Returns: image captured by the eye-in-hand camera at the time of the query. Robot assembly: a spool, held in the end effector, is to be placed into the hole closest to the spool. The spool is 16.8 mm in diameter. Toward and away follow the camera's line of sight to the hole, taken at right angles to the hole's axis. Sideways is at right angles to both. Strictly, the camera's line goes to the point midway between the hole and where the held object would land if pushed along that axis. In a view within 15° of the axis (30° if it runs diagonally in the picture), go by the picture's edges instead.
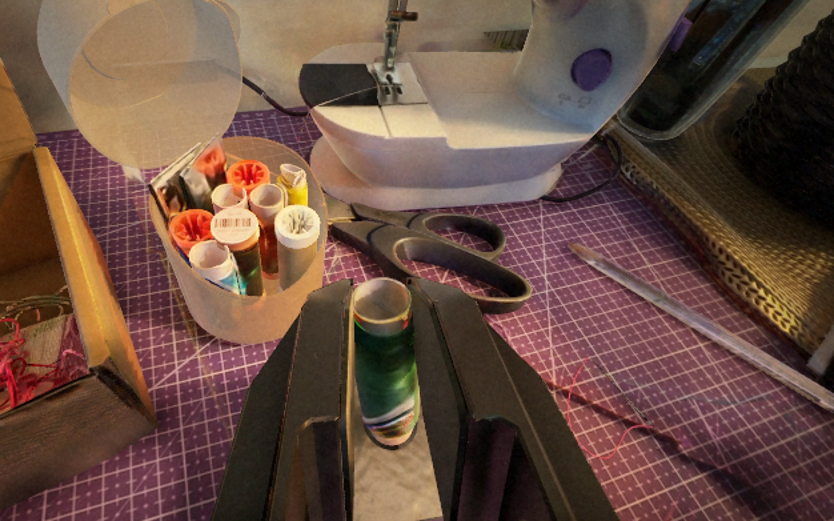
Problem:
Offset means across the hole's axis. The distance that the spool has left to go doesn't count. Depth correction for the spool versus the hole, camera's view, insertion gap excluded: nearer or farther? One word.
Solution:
farther
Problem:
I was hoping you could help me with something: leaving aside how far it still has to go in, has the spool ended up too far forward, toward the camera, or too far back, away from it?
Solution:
forward
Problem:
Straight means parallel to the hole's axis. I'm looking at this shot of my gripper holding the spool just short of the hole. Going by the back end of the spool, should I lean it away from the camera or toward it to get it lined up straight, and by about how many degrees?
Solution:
Toward the camera, 4°
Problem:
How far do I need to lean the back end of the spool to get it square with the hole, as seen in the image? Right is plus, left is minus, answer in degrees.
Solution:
16°
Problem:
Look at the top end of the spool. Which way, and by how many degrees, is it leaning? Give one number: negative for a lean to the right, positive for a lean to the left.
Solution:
+16°
